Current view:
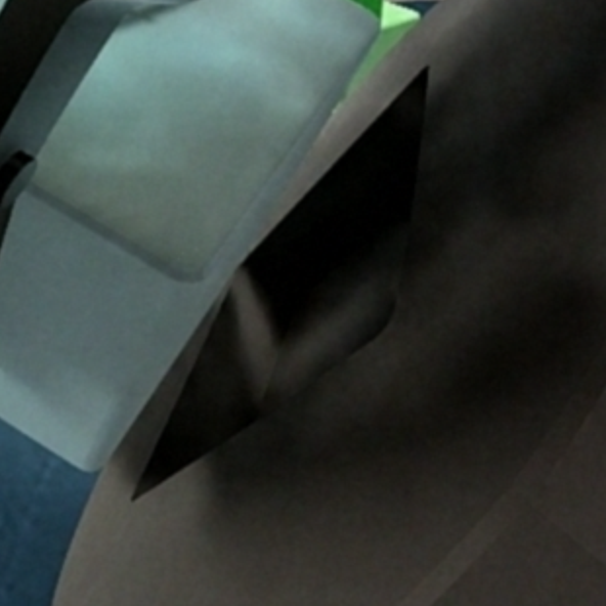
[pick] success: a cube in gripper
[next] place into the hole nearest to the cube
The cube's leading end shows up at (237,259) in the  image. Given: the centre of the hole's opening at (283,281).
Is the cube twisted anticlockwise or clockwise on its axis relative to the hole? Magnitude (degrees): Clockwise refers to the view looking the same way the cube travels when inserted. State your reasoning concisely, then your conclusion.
Across its leading end, its midline runs from (131,415) to (308,153)
Matched to the hole, that would run from (138,404) to (300,167)
So it's rolled about 7° clockwise
Answer: Clockwise, 7 degrees

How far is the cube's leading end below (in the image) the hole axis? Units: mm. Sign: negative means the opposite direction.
1.5

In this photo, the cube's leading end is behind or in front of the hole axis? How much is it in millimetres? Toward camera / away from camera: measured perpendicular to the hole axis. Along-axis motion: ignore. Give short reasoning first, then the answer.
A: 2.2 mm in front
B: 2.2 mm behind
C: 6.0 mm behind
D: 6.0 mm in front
Leading end at (237,259), hole at (283,281)
Gap along the axis ≈ 10.2 mm
Pushed straight in, it lands at (285,293)
Its miss has a component of 8.1 px toward the viewer
Scale that way ≈ 1.35 px/mm
Offset = 8.1 / 1.35 = 6.0 mm
Answer: D

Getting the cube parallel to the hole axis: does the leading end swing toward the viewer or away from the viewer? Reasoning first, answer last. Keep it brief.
If it were straight, the cube would be seen about 81° from end-on
It's seen about 91° from end-on
Its tail end leans 91 - 81 = 10° away from the viewer, so its leading end points toward the viewer
Answer: Away

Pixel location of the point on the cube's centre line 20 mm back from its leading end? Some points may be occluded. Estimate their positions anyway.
(138,197)

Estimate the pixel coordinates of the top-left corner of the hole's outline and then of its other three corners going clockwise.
(429,61), (391,327), (127,505), (240,263)

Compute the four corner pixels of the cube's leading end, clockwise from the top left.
(389,20), (249,249), (95,478), (205,285)
